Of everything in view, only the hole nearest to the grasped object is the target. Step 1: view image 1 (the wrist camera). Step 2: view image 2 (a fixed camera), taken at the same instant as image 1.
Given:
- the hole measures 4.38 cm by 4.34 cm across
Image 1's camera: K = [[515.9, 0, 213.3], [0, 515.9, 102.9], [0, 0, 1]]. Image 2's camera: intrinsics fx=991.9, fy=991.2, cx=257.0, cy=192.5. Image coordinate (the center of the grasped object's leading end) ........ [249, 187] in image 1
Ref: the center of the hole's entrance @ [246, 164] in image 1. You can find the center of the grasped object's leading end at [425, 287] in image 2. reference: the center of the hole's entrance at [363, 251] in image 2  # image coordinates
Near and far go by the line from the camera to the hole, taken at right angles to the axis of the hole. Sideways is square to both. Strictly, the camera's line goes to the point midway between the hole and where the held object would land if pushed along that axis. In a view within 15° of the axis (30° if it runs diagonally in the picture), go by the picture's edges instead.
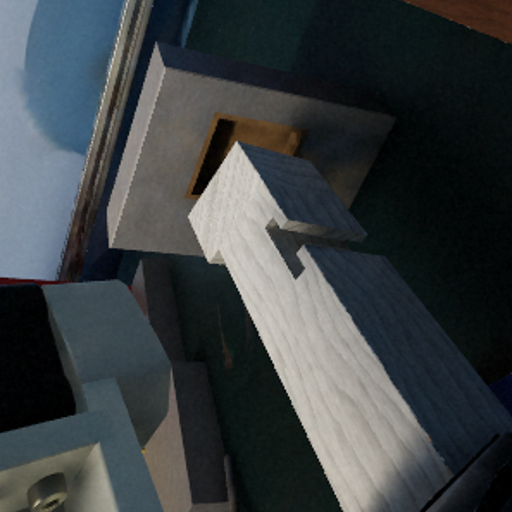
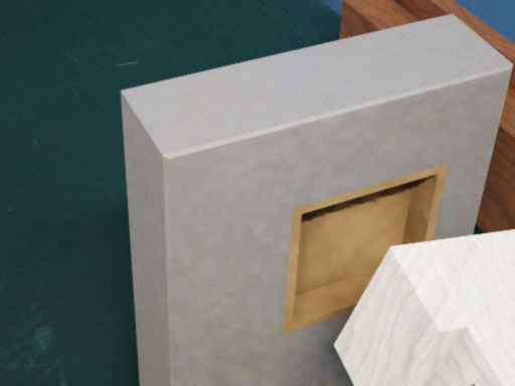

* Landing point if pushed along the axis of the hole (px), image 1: [235, 156]
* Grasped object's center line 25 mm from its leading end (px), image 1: [275, 229]

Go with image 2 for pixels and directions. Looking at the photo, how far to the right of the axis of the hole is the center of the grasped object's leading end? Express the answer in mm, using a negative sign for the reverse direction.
7

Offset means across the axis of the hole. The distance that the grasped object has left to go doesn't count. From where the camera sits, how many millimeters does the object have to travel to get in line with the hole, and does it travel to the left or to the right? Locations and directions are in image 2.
7 mm, to the left
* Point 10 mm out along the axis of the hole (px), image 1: [252, 176]
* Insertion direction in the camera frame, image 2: [-0.43, -0.59, 0.68]
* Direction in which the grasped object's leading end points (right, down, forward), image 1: [-0.35, -0.54, 0.77]
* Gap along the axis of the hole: 25 mm
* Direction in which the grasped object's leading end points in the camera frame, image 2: [-0.37, -0.73, 0.58]
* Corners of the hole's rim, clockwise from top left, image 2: [301, 214], [438, 173], [416, 283], [292, 325]

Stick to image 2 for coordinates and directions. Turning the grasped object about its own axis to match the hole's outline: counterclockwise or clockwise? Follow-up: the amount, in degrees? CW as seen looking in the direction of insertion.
11 degrees counterclockwise

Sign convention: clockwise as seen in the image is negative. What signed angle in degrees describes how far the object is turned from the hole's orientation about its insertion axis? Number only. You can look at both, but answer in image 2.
-11

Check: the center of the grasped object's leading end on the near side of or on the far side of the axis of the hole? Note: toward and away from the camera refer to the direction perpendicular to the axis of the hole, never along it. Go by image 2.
Near side

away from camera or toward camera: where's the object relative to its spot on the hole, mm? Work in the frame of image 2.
toward camera, 4 mm
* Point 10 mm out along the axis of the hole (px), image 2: [381, 273]
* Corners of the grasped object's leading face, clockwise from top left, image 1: [236, 140], [309, 160], [261, 228], [187, 216]

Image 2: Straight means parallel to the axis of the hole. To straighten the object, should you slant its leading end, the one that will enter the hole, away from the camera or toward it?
away

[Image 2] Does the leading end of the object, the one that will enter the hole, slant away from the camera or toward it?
toward

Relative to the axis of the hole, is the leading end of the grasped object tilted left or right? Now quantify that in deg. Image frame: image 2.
8 degrees right
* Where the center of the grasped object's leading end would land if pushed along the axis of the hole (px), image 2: [376, 229]

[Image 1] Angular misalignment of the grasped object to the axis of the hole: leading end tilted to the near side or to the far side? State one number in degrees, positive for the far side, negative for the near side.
-9
